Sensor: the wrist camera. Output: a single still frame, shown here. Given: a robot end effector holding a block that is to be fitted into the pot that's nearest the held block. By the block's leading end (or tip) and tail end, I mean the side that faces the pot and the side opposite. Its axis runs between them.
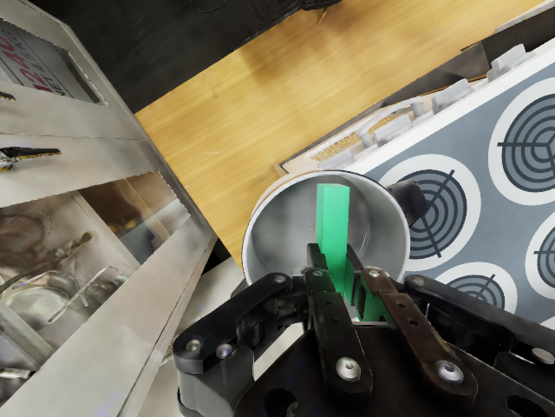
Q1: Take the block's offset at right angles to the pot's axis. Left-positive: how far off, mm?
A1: 5 mm
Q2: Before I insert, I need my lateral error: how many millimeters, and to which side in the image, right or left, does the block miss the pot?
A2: 5 mm, left
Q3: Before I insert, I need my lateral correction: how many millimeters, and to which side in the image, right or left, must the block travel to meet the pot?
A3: 5 mm, right
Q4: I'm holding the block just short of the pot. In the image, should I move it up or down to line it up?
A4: down
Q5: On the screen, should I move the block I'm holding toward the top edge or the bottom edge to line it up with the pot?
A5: bottom
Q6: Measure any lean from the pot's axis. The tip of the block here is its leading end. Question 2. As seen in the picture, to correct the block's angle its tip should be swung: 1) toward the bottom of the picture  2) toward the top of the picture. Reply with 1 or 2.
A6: 2
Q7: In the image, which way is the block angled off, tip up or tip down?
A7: Tip down
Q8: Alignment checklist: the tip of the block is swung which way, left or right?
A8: right
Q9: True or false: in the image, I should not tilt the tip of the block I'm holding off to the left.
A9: False
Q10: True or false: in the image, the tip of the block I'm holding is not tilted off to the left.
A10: True
